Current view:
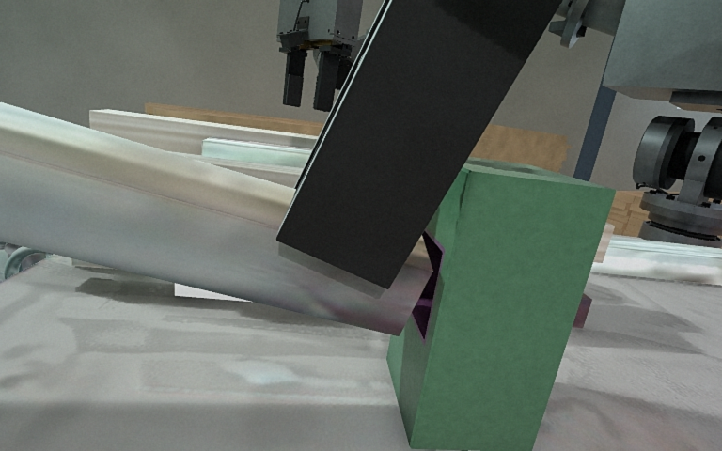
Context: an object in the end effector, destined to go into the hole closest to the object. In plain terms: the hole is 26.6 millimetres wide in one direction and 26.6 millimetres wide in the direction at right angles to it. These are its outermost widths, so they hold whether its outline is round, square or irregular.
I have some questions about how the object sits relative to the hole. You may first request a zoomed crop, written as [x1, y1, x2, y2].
[50, 51, 450, 451]
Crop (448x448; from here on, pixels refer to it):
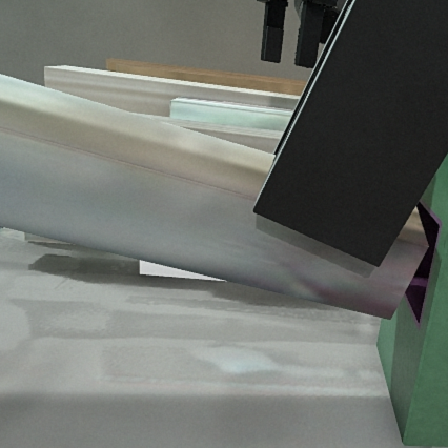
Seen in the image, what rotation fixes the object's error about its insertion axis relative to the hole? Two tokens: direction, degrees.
anticlockwise 13
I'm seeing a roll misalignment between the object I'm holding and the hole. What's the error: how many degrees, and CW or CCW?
13° CW
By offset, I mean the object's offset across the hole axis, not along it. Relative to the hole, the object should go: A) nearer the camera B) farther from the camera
B
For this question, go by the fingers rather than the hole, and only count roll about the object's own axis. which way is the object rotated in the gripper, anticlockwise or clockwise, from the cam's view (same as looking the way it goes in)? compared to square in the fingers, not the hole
clockwise
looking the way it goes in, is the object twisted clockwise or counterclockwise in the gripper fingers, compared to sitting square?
clockwise
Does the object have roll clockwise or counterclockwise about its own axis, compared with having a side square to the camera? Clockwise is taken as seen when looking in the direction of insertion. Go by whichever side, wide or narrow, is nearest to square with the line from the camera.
Clockwise
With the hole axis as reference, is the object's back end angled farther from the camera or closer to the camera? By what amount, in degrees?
4° closer
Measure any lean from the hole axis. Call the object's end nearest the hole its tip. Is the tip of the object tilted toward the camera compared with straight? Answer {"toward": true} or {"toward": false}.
{"toward": false}
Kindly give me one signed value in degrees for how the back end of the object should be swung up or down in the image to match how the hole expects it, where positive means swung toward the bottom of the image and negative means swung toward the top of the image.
+9°
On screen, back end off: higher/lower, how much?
Higher, 9°
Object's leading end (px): [402, 255]
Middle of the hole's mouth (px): [415, 253]
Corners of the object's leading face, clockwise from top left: [413, 195], [429, 246], [390, 320], [382, 262]
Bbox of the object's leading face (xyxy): [382, 195, 429, 320]
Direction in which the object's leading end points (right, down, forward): [0.95, 0.27, 0.18]
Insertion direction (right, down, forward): [0.99, 0.10, 0.14]
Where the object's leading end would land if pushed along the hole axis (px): [419, 256]
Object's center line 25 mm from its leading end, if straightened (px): [307, 246]
